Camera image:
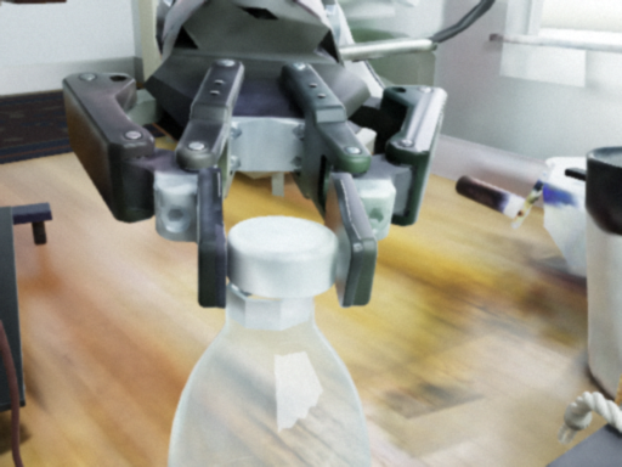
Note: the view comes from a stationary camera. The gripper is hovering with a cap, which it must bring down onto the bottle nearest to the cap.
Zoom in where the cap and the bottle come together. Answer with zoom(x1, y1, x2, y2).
zoom(200, 180, 400, 380)
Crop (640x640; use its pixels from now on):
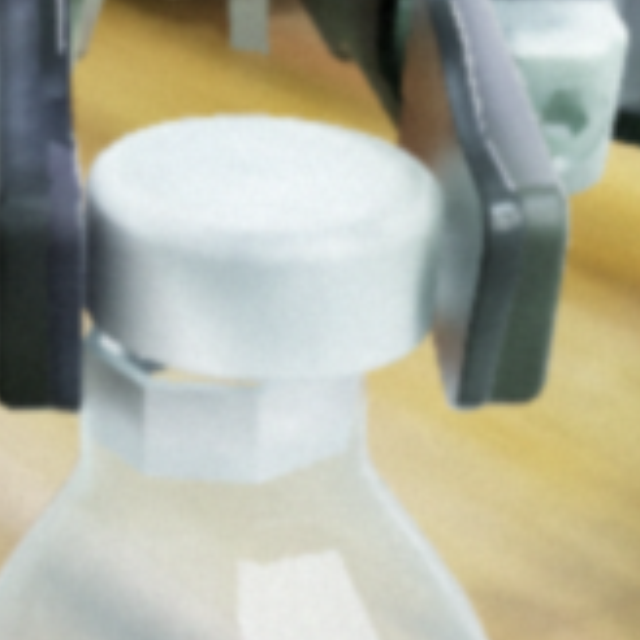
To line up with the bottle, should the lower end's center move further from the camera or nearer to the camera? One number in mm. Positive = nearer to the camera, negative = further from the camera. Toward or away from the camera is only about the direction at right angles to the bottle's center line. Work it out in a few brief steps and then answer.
Lower end at x=258, y=303, bottle at x=223, y=328
Gap along the axis ≈ 3.4 mm
Pushed straight on, it lands at x=258, y=340
Its miss has a component of 12.0 px nearer to the camera
Scale that way ≈ 5.32 px/mm
Offset = 12.0 / 5.32 = 2.3 mm
So: -2.3
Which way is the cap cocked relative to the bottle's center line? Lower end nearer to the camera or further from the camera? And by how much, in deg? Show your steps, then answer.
If it were straight, the cap would be seen about 64° from end-on
It's seen about 65° from end-on
Its top leans 65 - 64 = 1° further from the camera, so its lower end points nearer to the camera
So: nearer, 1 degree
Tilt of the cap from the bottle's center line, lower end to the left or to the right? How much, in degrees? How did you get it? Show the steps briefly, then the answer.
Lower end at x=258, y=303
10 mm back along its center line: x=266, y=193
If it were straight, that would be at x=259, y=194
The difference has a component of 7.3 px to the right
At about 12.18 px/mm, that's 7.3 / 12.18 = 0.6 mm
Its top leans asin(0.6 / 10) = 3° that way, so its lower end points to the left
So: left, 3 degrees
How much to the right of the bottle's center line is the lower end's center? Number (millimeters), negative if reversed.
3.0
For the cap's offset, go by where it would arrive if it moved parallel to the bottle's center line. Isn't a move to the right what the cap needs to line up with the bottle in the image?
No
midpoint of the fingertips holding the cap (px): x=276, y=321
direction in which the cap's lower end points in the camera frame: [-0.08, 0.93, 0.36]
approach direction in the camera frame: [-0.02, 0.92, 0.38]
